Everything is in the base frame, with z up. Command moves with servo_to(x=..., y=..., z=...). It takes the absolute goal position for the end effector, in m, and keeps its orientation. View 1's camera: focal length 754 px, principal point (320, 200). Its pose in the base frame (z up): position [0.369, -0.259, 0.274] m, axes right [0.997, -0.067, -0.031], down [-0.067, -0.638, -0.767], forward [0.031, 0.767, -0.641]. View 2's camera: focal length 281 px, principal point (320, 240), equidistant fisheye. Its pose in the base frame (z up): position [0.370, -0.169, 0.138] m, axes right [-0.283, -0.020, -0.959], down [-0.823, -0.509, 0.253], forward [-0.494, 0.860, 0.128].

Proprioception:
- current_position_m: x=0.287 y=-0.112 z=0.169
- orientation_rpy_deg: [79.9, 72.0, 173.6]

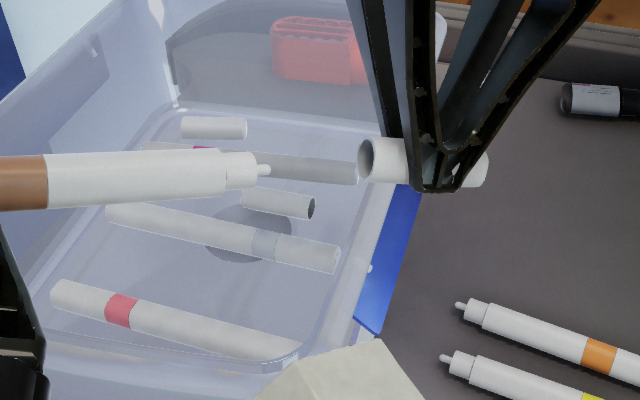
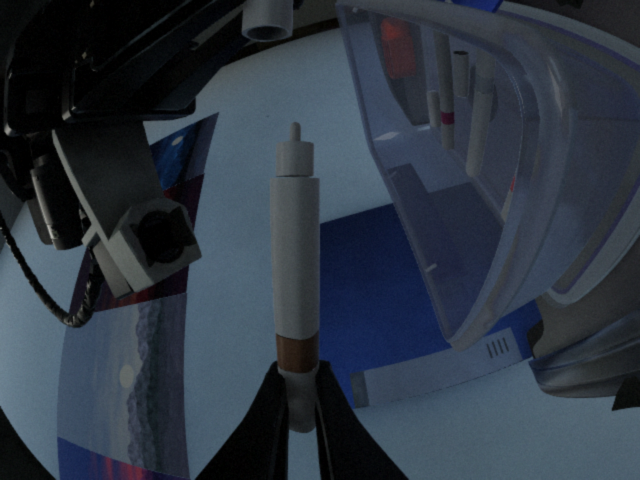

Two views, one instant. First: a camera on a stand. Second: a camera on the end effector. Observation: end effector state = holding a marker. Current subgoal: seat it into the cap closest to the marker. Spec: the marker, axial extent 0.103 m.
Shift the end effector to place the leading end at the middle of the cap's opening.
servo_to(x=0.314, y=-0.110, z=0.169)

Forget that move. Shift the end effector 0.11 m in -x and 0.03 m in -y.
servo_to(x=0.177, y=-0.142, z=0.169)
